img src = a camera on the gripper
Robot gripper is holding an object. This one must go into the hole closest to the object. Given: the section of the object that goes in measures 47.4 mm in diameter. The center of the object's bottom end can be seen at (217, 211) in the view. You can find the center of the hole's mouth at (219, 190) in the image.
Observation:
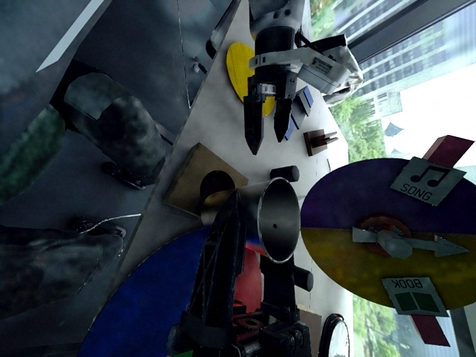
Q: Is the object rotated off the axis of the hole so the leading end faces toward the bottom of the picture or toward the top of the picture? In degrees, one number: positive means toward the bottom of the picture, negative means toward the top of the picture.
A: +1
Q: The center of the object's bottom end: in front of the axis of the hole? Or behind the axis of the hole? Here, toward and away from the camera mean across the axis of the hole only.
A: In front
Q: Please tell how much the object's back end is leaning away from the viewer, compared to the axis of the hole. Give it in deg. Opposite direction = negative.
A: +4
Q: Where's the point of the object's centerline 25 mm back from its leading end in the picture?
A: (232, 213)
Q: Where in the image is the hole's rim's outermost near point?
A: (199, 189)
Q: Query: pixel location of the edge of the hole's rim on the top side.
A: (220, 170)
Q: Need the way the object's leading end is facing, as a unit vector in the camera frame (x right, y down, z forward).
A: [-0.70, 0.11, 0.71]
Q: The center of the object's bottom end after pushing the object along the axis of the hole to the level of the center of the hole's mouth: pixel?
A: (216, 211)
